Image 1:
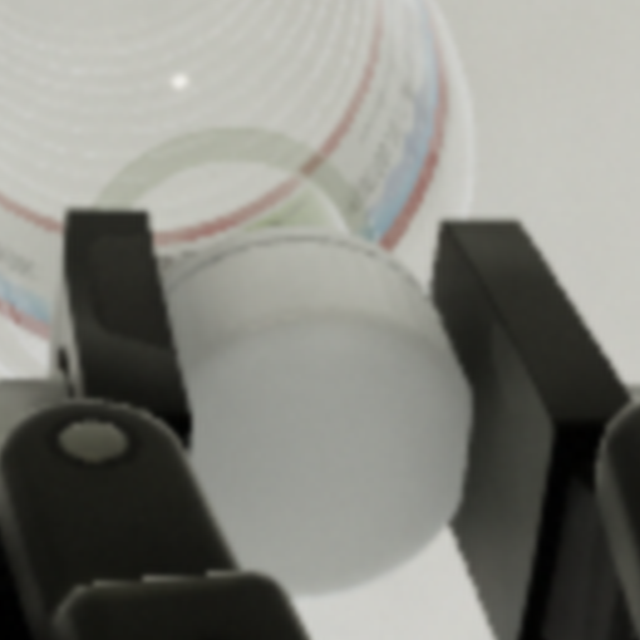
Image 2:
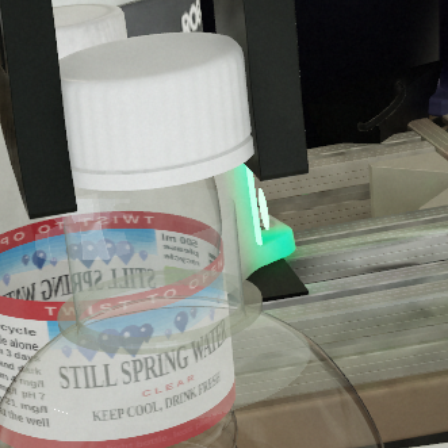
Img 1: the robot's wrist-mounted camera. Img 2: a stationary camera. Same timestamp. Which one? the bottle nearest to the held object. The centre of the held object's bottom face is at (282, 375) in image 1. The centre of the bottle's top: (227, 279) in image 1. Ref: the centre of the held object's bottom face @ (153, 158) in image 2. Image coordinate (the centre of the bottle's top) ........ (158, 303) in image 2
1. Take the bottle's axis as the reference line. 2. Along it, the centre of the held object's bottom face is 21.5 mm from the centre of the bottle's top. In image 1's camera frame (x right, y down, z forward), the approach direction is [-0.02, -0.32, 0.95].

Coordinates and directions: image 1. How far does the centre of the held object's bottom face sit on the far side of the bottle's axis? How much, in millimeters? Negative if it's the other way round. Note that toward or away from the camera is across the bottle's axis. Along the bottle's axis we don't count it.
-0.3
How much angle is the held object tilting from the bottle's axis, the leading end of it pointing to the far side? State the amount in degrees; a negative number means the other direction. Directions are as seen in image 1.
0
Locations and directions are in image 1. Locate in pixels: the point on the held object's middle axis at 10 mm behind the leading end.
(300, 433)
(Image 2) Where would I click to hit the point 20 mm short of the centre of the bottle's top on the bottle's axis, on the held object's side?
(144, 172)
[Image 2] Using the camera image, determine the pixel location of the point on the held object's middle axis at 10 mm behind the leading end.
(146, 88)
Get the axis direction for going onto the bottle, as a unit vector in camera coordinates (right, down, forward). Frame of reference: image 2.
[0.15, 0.92, 0.37]
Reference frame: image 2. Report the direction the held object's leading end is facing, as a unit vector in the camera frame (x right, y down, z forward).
[0.15, 0.91, 0.37]
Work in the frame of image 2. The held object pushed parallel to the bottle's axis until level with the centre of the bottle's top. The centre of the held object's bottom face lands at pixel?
(168, 299)
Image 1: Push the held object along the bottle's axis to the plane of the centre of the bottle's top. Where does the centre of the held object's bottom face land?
(245, 270)
